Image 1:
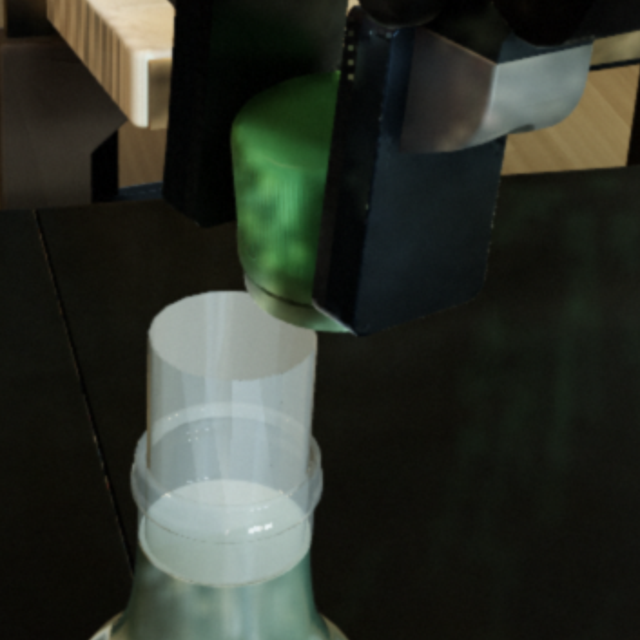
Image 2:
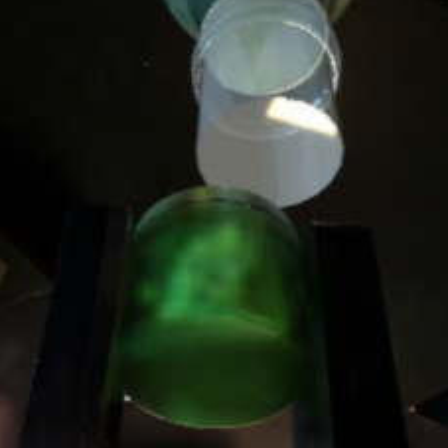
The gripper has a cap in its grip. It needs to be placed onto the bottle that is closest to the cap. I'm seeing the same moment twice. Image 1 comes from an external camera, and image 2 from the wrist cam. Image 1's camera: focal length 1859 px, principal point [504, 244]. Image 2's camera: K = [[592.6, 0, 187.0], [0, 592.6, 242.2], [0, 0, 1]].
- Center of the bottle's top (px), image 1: [233, 333]
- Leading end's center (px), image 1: [345, 272]
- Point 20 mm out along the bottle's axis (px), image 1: [238, 193]
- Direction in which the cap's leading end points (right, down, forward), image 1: [-0.01, 0.82, 0.57]
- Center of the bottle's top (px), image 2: [269, 158]
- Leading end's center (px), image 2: [215, 252]
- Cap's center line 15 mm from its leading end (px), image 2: [213, 329]
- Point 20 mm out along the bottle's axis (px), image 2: [275, 267]
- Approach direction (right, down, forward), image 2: [0.06, -0.75, 0.66]
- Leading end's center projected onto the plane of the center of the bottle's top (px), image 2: [216, 213]
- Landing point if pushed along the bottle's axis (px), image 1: [341, 327]
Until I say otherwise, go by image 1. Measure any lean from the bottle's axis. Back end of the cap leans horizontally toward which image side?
Left
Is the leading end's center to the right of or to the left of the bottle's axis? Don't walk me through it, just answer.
Right
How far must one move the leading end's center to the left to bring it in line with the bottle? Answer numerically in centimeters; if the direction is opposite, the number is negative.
+1.35
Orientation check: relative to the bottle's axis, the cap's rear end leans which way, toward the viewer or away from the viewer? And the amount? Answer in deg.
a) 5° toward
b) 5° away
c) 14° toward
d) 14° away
a
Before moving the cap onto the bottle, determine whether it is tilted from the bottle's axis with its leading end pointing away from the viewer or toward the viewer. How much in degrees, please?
5° away
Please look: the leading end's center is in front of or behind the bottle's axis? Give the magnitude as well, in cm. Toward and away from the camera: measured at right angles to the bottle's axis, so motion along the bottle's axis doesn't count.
0.26 cm behind
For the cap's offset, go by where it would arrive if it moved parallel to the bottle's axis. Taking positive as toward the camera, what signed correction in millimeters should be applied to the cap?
+2.6 mm
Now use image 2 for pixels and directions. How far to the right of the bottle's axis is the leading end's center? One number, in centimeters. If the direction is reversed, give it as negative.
-0.80
